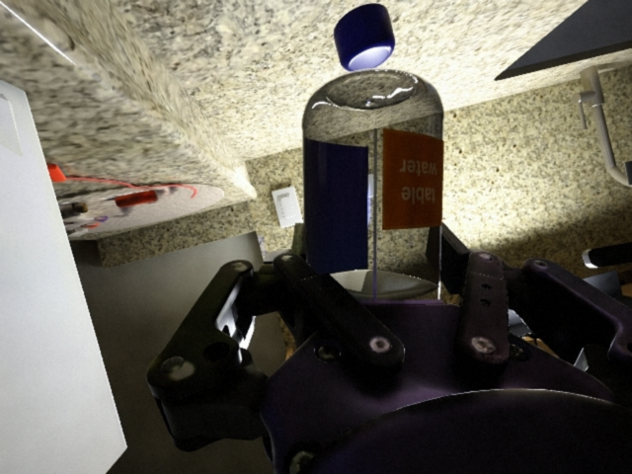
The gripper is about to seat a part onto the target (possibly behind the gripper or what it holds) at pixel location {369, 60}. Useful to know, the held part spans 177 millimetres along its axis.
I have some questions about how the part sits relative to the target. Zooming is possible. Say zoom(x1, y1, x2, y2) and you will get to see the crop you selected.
zoom(280, 10, 610, 340)
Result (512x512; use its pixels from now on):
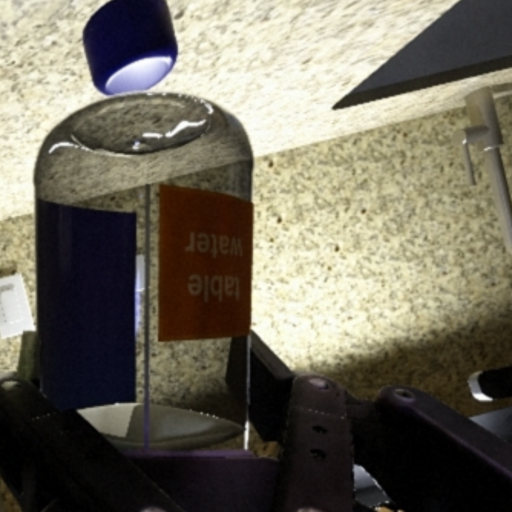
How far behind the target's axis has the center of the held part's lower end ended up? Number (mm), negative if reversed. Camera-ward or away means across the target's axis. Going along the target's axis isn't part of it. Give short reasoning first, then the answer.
Leading end at (139, 126), target at (137, 78)
Gap along the axis ≈ 22.2 mm
Pushed straight on, it lands at (122, 58)
Its miss has a component of 24.0 px toward the viewer
Scale that way ≈ 1.53 px/mm
Offset = 24.0 / 1.53 = 15.7 mm
So: -15.7
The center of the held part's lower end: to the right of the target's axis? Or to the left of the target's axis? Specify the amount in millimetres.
left, 3.0 mm
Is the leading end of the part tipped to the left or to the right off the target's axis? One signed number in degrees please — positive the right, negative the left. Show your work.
Leading end at (139, 126)
50 mm back along its center line: (138, 283)
If it were straight, that would be at (177, 277)
The difference has a component of 38.8 px to the left
At about 3.14 px/mm, that's 38.8 / 3.14 = 12.4 mm
Its rear end leans asin(12.4 / 50) = 14° that way, so its leading end points to the right
So: 14
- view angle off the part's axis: 70 deg
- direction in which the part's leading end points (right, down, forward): [-0.01, -1.00, -0.10]
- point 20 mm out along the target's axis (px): (151, 134)
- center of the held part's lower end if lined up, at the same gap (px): (152, 140)
